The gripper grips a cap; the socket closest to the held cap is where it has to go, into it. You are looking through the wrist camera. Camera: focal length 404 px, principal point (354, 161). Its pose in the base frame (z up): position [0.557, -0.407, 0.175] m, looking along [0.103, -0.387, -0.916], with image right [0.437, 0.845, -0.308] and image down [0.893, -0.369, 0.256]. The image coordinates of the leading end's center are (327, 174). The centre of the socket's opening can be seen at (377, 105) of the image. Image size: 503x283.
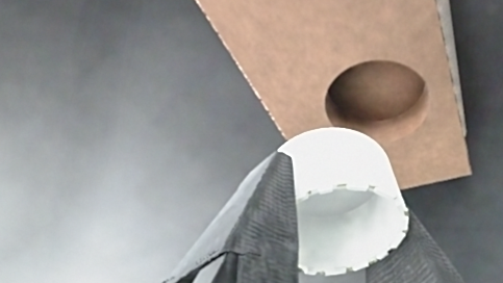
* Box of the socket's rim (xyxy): [324, 60, 430, 143]
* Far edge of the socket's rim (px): (375, 143)
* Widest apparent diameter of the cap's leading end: 123 px
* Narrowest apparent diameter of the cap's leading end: 86 px
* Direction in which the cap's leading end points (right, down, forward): [-0.17, -0.68, 0.71]
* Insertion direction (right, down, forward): [0.00, -0.73, 0.69]
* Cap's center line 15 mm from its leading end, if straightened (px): (324, 226)
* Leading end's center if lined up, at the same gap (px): (382, 180)
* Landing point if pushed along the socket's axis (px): (331, 99)
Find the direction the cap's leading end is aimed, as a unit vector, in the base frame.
[-0.61, -0.17, -0.77]
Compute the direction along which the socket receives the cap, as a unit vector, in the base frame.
[-0.58, 0.00, -0.81]
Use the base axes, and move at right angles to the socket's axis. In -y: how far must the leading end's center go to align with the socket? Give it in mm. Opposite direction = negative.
-10.1
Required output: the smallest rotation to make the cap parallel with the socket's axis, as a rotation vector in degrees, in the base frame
[8, -3, -6]
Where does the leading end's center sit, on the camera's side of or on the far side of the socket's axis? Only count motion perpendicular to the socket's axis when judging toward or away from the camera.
Camera's side
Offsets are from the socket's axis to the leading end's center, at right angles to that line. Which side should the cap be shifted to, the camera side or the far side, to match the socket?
The far side, 2.4 mm.
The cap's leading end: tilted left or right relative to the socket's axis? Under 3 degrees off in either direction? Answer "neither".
Left
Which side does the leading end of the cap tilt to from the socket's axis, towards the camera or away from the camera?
Away
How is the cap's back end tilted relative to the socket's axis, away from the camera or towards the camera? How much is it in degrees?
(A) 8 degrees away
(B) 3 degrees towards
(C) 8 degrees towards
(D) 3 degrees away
B
